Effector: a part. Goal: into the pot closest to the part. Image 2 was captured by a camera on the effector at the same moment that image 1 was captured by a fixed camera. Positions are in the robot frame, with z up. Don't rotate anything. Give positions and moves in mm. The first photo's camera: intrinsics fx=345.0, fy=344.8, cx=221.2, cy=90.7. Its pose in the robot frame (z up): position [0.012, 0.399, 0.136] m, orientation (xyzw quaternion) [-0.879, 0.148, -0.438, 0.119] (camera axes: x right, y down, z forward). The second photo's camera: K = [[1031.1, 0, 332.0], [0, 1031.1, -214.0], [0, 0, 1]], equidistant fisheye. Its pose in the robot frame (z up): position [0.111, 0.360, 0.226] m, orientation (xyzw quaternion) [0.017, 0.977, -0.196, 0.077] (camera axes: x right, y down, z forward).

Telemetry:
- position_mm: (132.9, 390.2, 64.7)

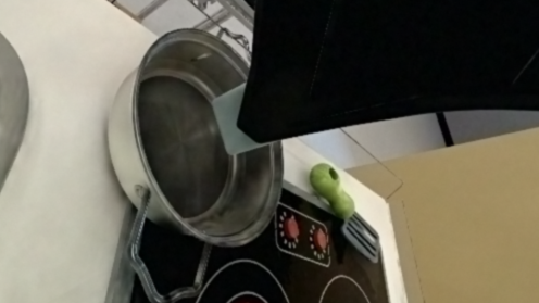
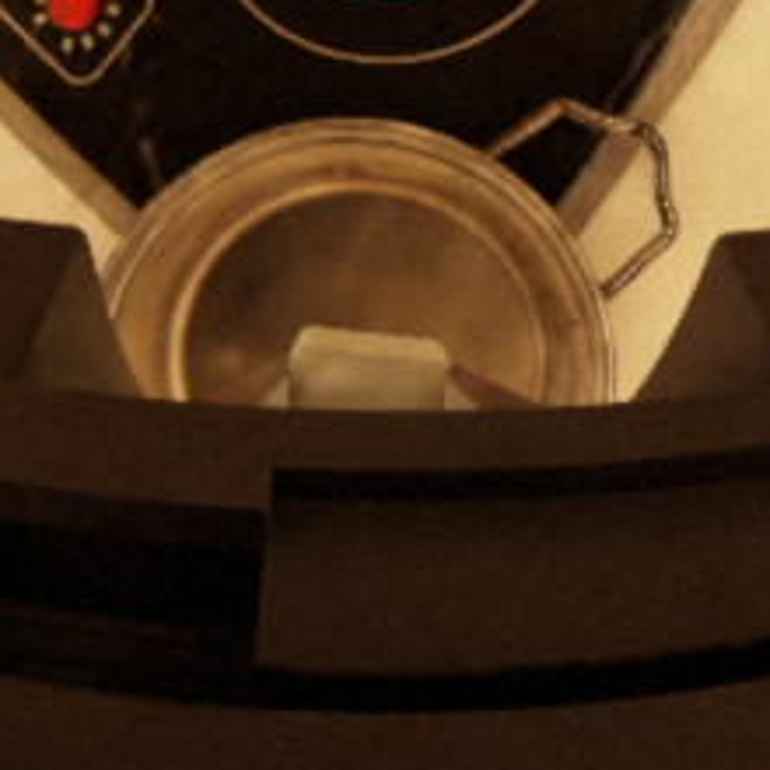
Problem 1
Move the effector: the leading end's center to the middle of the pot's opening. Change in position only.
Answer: (6.6, 0.2, -12.6)
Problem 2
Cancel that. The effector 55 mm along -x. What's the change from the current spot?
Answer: (-55.0, 0.0, 0.0)
